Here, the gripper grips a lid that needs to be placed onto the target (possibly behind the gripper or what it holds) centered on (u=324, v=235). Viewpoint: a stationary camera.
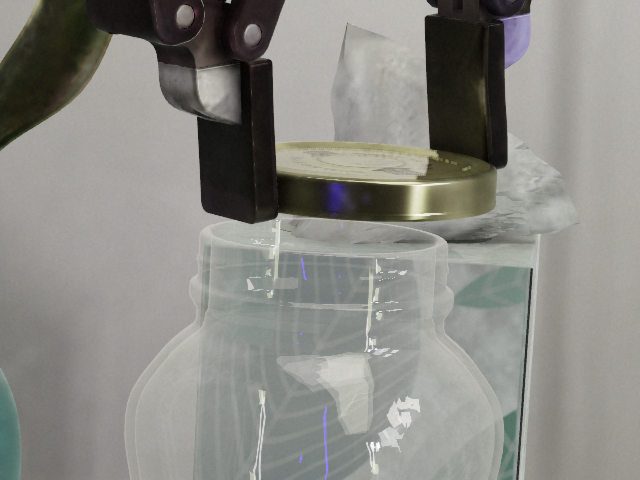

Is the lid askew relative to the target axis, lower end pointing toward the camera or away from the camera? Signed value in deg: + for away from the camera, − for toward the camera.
+1
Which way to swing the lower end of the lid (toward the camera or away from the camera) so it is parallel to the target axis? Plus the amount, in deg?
toward, 1 degree
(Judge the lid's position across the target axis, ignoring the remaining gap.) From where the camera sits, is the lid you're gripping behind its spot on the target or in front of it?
Behind
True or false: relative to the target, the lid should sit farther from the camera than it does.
False
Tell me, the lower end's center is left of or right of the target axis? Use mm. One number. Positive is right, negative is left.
+7.4
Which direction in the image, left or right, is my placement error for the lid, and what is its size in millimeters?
Right, 7.4 mm
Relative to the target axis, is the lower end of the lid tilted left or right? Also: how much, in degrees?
0 degrees
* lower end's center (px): (357, 198)
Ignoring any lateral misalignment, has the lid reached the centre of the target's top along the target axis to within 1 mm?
no
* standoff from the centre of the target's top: 6.9 mm
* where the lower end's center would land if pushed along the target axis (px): (356, 227)
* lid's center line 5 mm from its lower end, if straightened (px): (358, 178)
